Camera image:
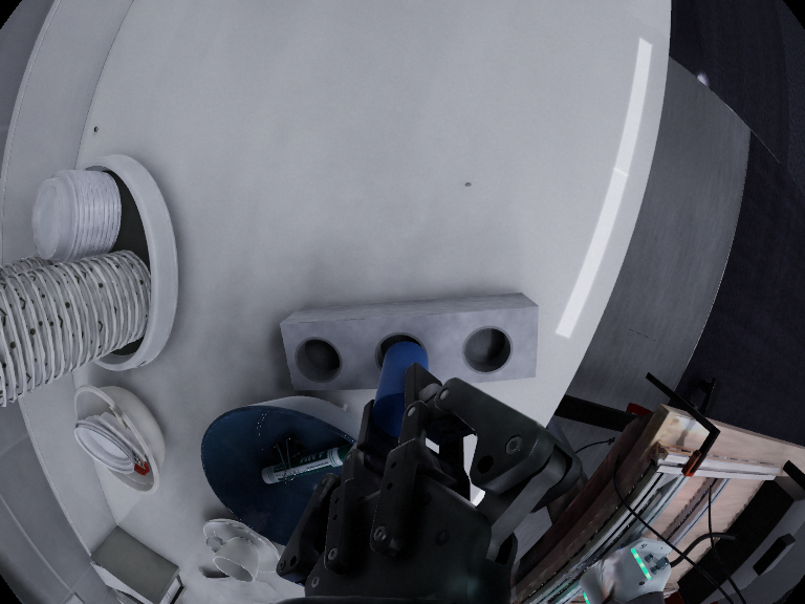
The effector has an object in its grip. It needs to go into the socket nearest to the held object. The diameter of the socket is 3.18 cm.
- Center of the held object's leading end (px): (406, 360)
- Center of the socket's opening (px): (400, 356)
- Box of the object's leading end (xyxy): [384, 341, 428, 379]
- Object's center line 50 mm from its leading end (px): (401, 405)
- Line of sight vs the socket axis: 23.6°
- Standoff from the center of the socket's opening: 1 mm
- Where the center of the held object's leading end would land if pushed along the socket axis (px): (406, 360)

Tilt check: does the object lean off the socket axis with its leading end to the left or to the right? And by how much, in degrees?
Left, 1.2°

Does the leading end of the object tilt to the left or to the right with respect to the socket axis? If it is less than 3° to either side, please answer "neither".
neither

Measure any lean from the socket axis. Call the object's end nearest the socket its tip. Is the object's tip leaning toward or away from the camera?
It's leaning toward the camera.

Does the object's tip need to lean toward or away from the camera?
It needs to lean away from the camera.
